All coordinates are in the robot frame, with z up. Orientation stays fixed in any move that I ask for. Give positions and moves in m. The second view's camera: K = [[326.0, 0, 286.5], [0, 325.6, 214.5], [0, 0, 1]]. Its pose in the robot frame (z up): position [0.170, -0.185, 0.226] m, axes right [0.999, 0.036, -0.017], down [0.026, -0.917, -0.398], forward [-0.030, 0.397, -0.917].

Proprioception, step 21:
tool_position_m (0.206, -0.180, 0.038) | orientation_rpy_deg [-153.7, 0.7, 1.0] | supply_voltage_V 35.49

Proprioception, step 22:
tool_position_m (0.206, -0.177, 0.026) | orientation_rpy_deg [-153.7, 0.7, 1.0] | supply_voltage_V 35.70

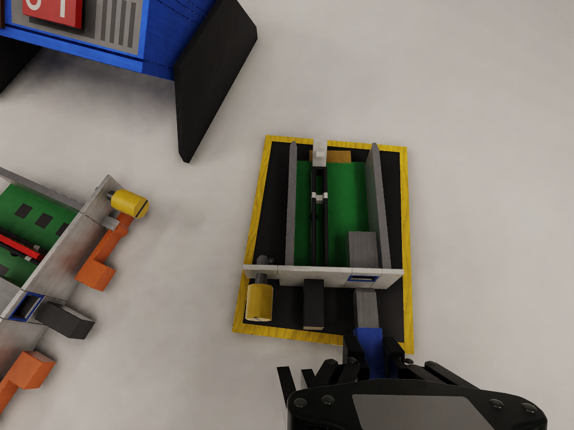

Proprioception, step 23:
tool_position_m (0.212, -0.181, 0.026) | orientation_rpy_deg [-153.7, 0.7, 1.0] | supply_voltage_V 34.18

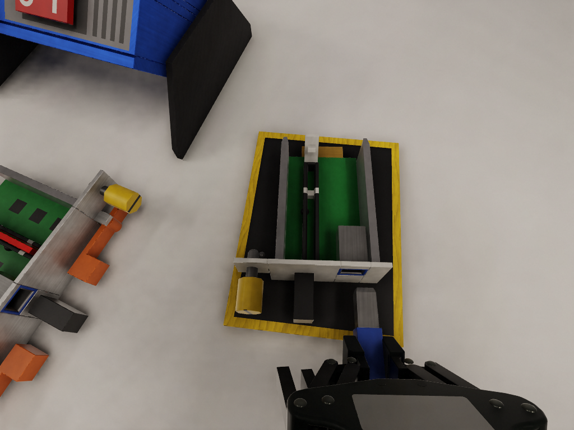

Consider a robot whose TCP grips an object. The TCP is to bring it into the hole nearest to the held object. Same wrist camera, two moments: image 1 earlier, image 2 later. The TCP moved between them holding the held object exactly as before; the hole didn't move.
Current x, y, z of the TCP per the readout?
(0.212, -0.181, 0.026)
